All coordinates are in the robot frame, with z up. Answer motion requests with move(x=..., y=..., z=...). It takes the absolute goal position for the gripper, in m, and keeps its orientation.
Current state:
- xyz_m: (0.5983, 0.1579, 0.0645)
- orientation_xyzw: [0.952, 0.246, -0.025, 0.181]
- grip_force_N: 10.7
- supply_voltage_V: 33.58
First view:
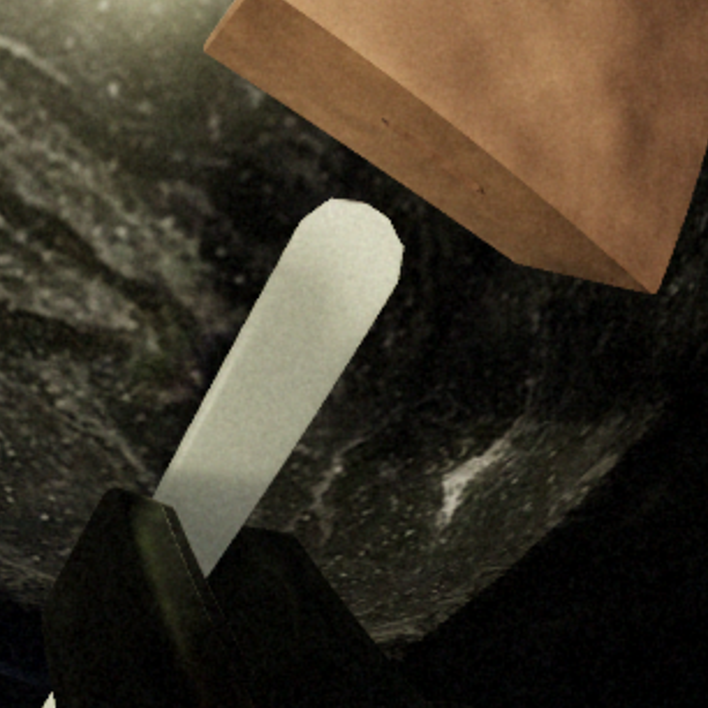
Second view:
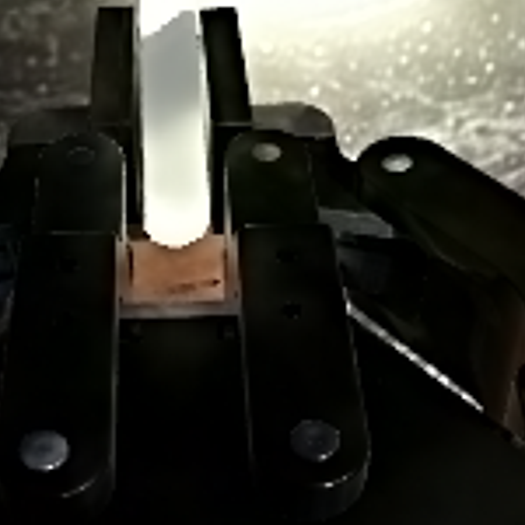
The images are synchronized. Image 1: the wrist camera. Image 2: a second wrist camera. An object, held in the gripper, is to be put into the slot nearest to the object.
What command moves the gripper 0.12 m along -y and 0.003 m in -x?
move(x=0.5953, y=0.0379, z=0.0645)
